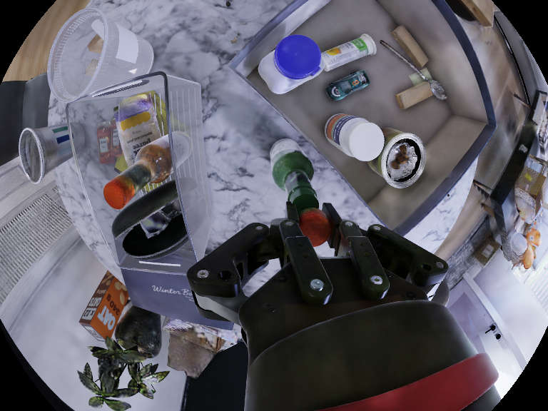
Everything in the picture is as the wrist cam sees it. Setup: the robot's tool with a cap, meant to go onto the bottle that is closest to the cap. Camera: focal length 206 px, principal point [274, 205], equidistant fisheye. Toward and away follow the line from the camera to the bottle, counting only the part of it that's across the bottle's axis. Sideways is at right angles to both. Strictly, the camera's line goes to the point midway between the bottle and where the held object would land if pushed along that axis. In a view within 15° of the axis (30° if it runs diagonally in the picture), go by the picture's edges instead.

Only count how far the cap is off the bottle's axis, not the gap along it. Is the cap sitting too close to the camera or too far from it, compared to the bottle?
Too far
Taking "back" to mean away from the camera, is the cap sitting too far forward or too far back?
too far back
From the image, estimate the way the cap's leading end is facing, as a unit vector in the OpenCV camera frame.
[-0.01, -0.40, 0.92]
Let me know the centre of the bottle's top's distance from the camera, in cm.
16.4 cm
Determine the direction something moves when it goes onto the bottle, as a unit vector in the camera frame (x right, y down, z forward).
[-0.04, -0.48, 0.88]
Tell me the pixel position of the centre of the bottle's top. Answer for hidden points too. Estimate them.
[305, 206]
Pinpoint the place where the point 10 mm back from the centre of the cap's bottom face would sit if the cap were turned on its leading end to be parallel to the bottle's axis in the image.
[313, 230]
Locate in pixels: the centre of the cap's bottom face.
[310, 222]
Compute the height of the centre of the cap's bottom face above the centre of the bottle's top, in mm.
10.8
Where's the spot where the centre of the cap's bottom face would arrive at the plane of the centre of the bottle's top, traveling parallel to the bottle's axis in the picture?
[308, 215]
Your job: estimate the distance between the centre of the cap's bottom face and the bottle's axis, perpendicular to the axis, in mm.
8.6
